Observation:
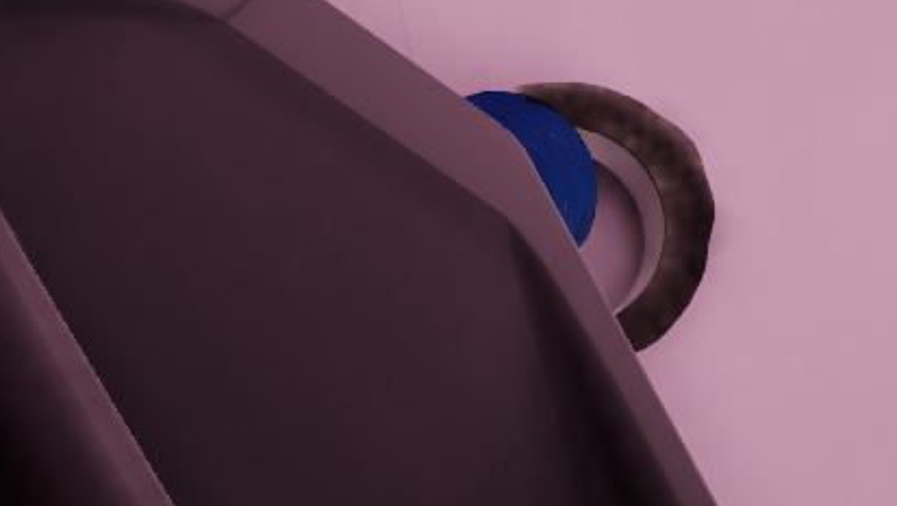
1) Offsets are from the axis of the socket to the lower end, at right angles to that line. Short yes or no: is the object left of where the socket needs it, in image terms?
Yes
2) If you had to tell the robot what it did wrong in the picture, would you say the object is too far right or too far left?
I'd say it's too far left.
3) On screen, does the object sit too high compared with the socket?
Yes
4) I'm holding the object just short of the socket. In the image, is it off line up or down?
up
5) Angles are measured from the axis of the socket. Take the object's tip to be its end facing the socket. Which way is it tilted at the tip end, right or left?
right
